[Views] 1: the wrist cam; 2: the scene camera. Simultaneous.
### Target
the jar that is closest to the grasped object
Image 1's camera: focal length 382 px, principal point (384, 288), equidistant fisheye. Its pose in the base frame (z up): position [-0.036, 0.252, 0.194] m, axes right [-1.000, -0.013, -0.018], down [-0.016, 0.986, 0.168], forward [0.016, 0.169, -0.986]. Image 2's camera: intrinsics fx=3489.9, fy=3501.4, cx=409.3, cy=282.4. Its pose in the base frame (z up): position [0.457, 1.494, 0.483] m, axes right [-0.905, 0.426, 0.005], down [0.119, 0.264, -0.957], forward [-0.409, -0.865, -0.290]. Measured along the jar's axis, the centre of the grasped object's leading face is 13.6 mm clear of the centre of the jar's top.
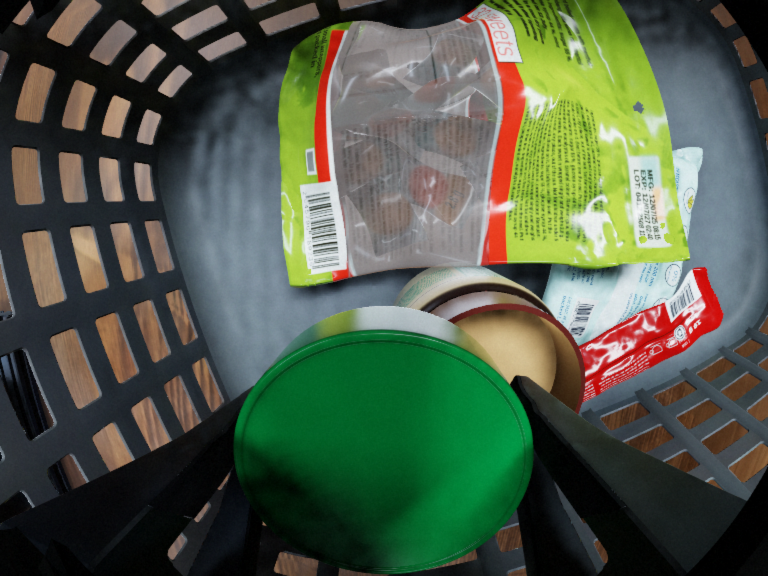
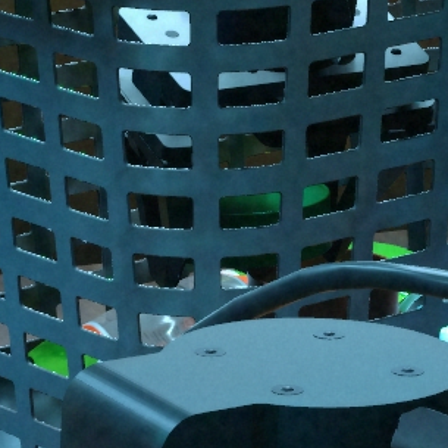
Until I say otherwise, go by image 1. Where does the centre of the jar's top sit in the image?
(496, 401)

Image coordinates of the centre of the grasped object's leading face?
(384, 431)

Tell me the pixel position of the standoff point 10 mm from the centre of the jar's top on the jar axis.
(505, 417)

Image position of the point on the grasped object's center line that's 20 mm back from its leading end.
(382, 477)

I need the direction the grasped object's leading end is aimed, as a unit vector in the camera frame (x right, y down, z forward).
[0.03, -0.14, 0.99]

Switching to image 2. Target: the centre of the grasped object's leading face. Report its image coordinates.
(246, 245)

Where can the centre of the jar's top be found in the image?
(322, 268)

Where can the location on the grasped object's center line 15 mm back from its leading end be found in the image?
(245, 207)

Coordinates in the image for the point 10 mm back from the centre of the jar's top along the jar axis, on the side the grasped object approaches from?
(322, 243)

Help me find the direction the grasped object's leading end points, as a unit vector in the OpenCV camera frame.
[0.02, 0.96, 0.27]

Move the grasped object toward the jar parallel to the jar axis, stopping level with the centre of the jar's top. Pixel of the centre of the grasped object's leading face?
(246, 279)

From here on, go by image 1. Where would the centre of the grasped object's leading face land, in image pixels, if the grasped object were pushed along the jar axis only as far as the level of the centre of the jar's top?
(385, 407)
